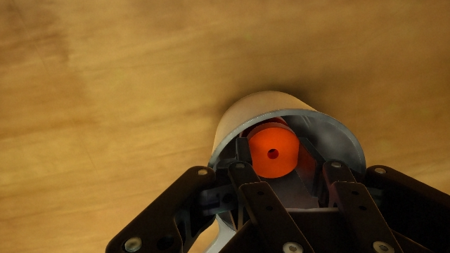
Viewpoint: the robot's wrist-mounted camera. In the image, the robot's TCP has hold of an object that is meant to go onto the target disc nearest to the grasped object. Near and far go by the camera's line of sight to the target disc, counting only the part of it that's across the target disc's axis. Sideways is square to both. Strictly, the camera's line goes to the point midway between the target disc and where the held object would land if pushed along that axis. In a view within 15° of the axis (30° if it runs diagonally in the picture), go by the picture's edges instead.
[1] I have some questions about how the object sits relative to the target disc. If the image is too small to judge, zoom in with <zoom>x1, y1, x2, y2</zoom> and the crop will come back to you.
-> <zoom>240, 100, 340, 200</zoom>
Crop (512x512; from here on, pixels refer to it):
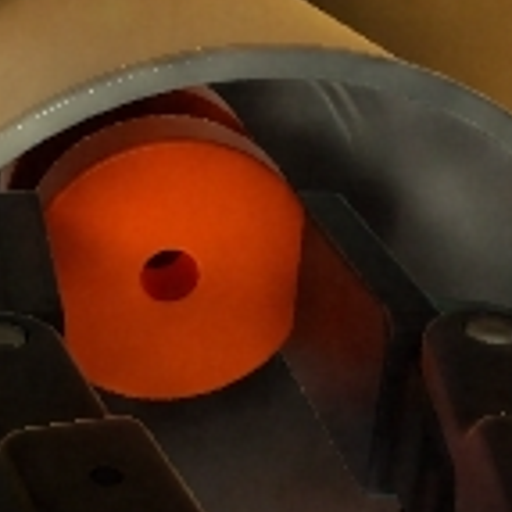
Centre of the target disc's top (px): (137, 214)
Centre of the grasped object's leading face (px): (157, 242)
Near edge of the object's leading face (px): (107, 122)
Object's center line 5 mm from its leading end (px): (163, 258)
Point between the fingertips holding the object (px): (156, 257)
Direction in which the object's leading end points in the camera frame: [0.00, -0.35, 0.94]
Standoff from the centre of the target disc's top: 5.5 mm
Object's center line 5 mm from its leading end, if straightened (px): (164, 260)
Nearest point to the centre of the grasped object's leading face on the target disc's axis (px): (145, 232)
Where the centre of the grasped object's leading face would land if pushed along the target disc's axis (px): (149, 223)
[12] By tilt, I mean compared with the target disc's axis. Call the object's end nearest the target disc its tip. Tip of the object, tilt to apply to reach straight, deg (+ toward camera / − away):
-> 3°
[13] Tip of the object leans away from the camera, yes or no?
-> Yes
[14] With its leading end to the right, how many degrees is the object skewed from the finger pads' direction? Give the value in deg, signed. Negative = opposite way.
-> +1
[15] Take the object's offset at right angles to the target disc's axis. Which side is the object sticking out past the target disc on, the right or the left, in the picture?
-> right
